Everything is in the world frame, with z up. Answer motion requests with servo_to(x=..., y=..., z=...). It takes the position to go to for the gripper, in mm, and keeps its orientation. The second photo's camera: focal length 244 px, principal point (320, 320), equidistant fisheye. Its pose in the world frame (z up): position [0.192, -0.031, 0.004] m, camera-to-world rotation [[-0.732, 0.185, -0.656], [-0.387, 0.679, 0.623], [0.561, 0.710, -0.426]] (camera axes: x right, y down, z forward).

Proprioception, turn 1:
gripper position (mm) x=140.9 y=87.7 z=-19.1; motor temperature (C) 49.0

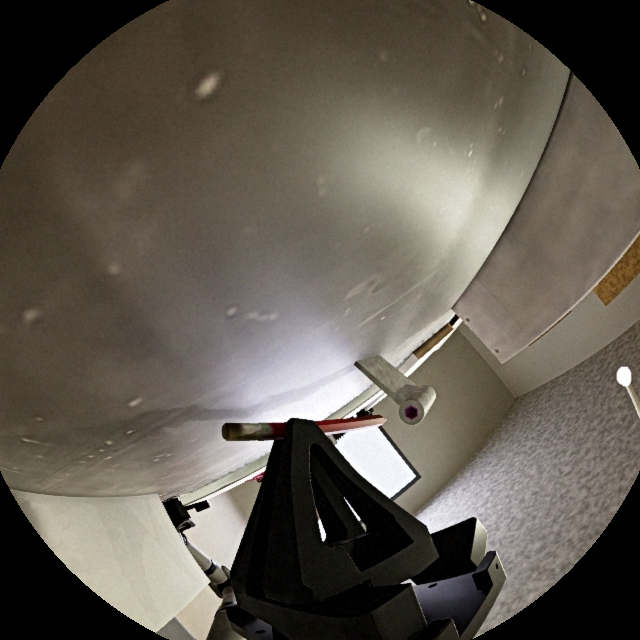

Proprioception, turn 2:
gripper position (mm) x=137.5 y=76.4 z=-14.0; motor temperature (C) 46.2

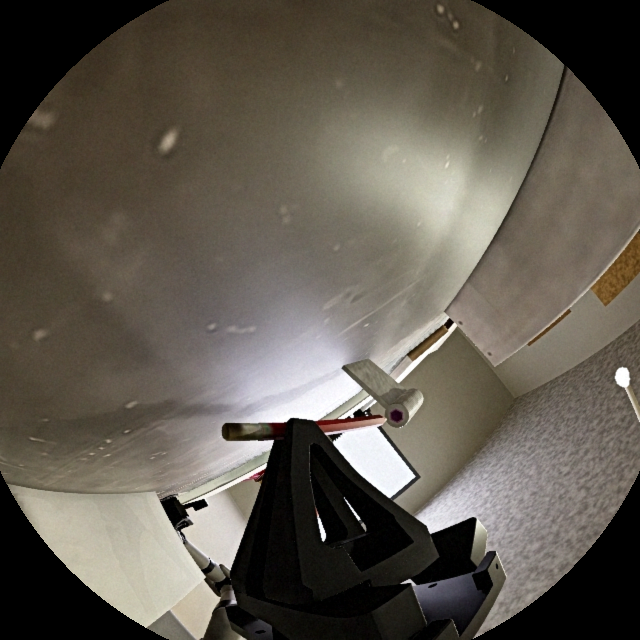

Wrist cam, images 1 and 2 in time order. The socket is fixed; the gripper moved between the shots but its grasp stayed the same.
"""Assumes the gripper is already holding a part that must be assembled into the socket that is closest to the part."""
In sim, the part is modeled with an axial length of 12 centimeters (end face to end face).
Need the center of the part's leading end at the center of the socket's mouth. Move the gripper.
servo_to(x=119.1, y=84.1, z=-10.1)

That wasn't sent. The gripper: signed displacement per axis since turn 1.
x=-3.4 y=-11.3 z=5.1

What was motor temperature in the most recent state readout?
46.2 C
